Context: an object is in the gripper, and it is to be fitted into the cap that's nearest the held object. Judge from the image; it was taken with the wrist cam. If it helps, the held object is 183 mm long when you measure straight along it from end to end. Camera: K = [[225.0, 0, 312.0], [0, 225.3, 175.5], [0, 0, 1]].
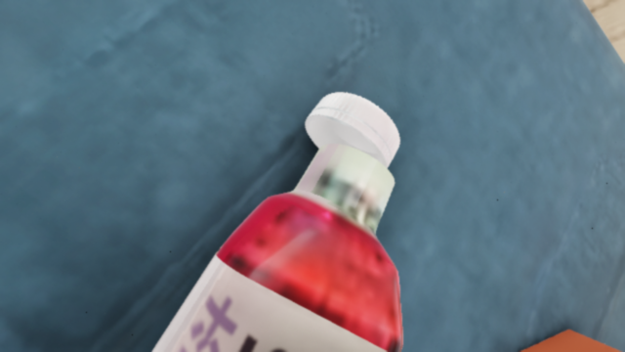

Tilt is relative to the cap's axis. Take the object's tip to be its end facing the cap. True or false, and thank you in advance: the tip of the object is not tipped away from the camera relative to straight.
False
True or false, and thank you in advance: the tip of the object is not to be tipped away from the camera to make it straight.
True
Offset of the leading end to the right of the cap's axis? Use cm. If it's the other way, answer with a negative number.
0.9
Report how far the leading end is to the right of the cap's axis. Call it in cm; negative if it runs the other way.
0.9
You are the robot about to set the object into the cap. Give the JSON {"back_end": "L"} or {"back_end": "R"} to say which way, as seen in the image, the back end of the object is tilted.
{"back_end": "R"}
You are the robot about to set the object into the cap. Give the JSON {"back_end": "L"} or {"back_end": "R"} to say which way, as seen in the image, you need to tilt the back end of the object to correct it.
{"back_end": "L"}
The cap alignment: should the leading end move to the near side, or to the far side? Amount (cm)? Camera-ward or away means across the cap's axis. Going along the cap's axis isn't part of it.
0.1 cm to the far side
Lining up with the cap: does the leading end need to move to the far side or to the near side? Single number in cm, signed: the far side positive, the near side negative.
0.1
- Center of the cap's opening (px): (343, 147)
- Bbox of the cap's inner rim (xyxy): [309, 118, 381, 172]
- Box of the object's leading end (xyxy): [319, 143, 394, 189]
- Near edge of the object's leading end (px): (367, 153)
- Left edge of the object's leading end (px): (319, 149)
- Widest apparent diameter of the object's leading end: 83 px
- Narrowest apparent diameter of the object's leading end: 32 px
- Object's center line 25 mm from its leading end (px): (326, 223)
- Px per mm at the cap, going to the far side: 1.0
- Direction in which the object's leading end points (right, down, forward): [0.48, -0.83, 0.27]
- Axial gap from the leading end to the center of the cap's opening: 0.5 cm
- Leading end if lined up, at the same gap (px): (336, 157)
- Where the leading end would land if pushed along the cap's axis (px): (361, 158)
